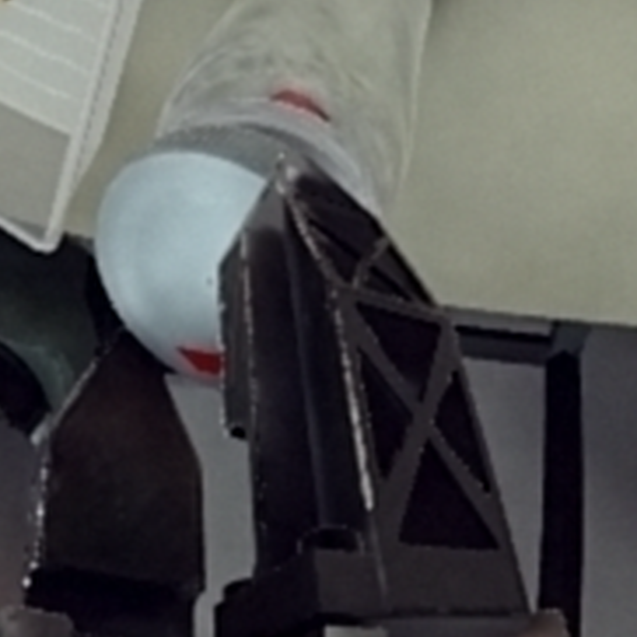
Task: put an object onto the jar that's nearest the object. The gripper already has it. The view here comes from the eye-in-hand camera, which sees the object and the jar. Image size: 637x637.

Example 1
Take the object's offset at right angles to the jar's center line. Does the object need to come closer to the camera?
Yes.
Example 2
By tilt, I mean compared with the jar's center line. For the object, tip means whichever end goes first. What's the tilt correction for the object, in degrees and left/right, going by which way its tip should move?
15° left
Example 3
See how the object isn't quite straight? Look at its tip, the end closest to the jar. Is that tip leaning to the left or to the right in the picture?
Right
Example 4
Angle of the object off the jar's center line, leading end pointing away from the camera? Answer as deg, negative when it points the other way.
+5
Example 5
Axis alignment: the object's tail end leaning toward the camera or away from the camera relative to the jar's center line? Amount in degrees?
5° toward
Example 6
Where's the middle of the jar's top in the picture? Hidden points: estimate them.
[252, 222]
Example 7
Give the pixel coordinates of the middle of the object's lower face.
[237, 256]
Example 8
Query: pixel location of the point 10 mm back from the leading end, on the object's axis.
[208, 283]
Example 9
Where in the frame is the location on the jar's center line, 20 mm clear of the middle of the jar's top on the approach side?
[221, 295]
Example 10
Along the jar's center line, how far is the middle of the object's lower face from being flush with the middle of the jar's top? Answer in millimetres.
7.5 mm
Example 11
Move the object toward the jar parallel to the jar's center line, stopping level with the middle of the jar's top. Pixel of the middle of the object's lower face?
[247, 230]
